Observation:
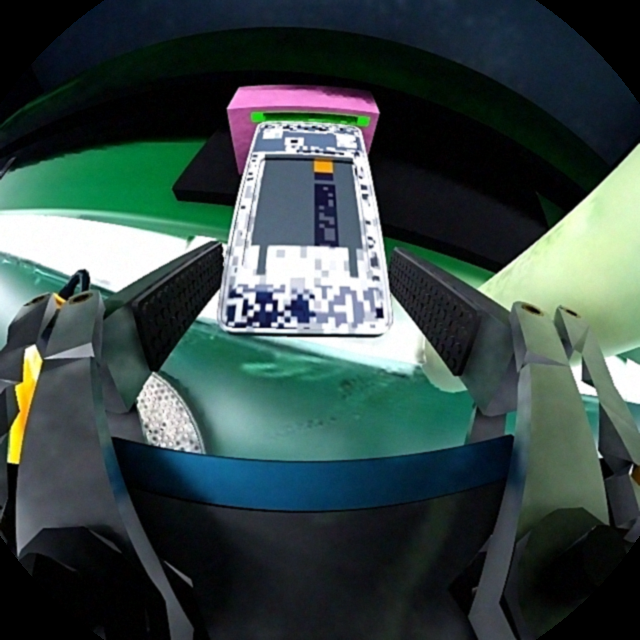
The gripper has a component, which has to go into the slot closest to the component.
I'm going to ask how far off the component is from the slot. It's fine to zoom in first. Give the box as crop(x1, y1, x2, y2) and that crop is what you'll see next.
crop(130, 40, 500, 410)
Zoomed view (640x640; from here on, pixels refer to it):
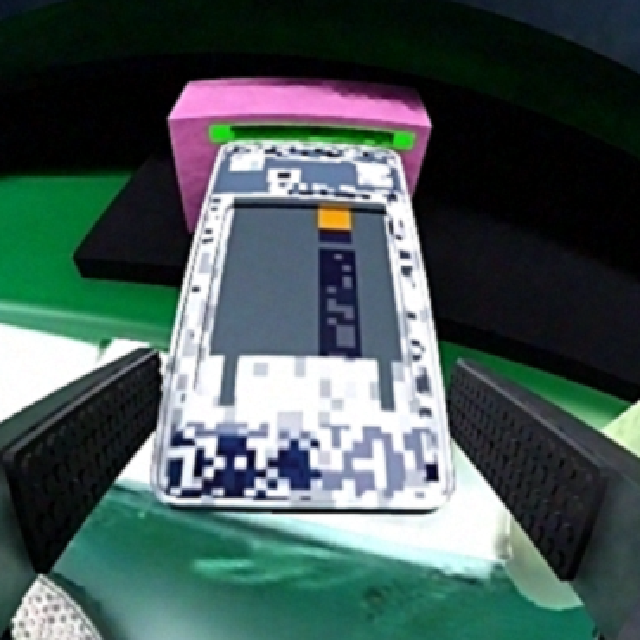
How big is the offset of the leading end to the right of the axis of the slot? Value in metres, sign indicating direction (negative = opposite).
-0.0007
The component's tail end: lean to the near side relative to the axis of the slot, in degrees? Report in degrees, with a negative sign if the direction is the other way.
0
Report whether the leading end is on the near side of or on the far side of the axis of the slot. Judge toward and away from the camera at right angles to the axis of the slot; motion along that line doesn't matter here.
near side
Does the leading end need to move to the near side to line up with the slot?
no
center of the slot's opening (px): (312, 132)
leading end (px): (310, 147)
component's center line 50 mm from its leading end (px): (308, 209)
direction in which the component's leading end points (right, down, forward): [-0.01, -0.95, 0.32]
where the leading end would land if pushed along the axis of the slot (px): (311, 126)
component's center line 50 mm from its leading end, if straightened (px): (308, 210)
